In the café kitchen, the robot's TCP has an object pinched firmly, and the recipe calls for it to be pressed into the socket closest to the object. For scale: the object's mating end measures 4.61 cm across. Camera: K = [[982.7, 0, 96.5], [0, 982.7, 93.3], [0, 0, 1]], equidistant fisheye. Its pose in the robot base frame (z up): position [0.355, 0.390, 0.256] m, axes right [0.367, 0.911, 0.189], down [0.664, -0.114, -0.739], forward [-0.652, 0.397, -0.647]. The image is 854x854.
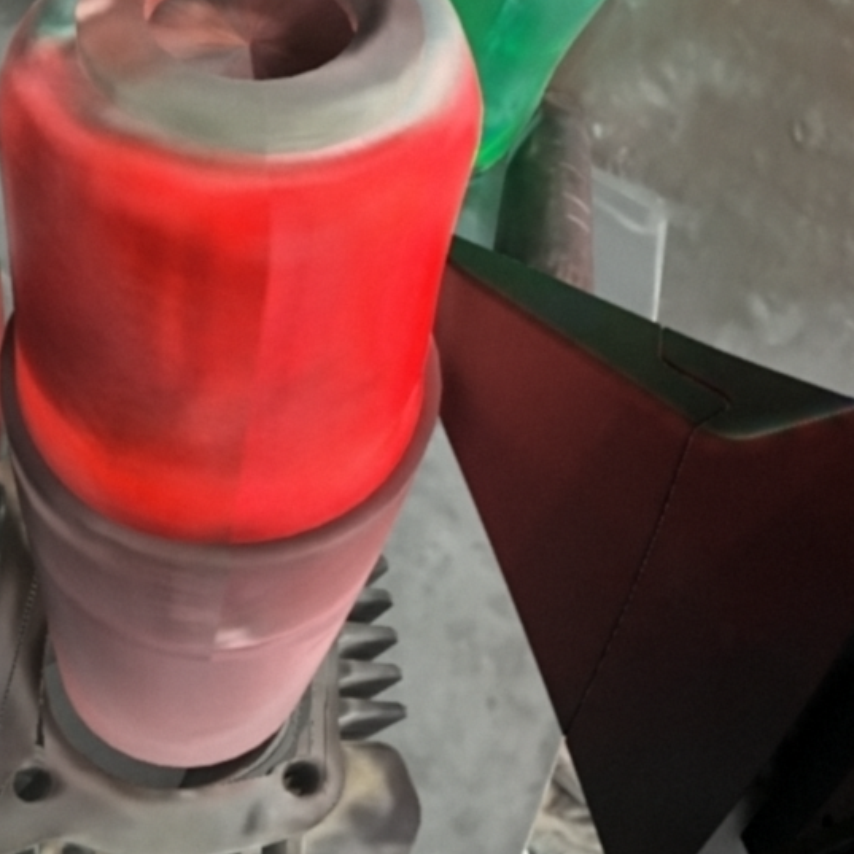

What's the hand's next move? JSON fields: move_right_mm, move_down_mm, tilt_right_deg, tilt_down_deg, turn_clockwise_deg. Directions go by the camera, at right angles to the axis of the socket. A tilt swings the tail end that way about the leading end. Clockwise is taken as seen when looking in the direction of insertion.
{"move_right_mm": -0.5, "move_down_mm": 2.1, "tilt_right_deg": 13, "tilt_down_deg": 2, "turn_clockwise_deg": 0}
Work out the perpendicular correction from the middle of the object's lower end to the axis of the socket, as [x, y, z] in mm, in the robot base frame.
[1.8, -1.3, 0.0]
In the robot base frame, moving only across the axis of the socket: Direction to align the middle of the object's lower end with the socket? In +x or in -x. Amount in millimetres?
+x, 2 mm
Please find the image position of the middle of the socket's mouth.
[171, 670]
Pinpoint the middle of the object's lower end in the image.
[185, 649]
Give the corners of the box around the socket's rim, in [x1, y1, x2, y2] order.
[46, 560, 288, 787]
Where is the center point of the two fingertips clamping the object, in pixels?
[195, 291]
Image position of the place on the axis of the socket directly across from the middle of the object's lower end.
[182, 659]
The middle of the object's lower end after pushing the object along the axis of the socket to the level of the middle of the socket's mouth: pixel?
[173, 660]
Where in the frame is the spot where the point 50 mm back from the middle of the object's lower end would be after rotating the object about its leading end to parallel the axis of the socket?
[277, 551]
